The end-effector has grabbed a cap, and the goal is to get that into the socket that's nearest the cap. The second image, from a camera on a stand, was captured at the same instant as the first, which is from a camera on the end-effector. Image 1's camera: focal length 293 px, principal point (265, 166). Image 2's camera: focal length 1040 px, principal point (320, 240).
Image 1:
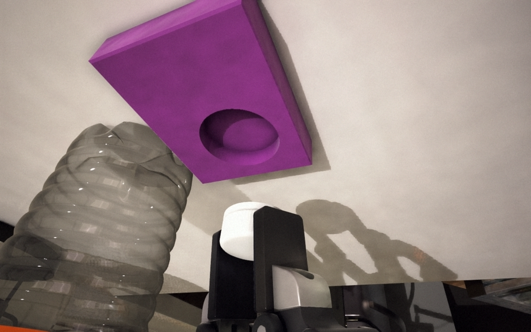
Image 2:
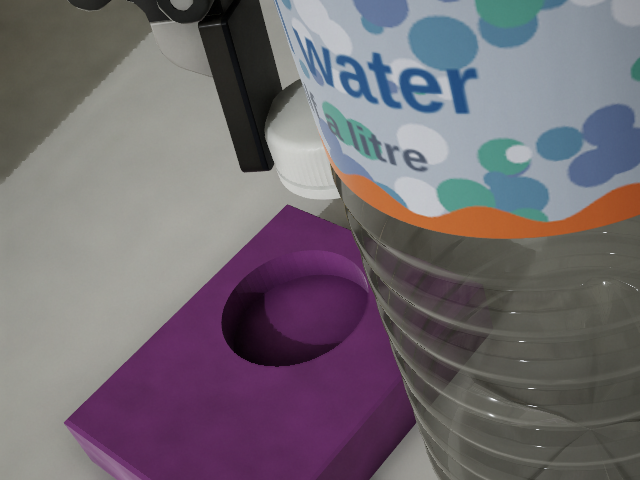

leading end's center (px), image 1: (256, 218)
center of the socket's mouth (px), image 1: (239, 140)
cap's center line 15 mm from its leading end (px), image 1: (253, 249)
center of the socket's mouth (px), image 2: (294, 305)
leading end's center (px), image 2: (341, 155)
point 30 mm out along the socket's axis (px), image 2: (255, 215)
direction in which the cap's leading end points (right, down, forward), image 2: [0.26, 0.70, 0.66]
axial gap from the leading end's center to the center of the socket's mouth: 25 mm
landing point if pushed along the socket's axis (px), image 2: (366, 231)
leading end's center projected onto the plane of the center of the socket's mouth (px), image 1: (261, 175)
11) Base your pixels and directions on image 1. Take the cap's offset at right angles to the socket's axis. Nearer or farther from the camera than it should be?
farther
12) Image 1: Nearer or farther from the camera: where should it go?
nearer
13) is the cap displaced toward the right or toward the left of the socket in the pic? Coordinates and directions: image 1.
toward the right
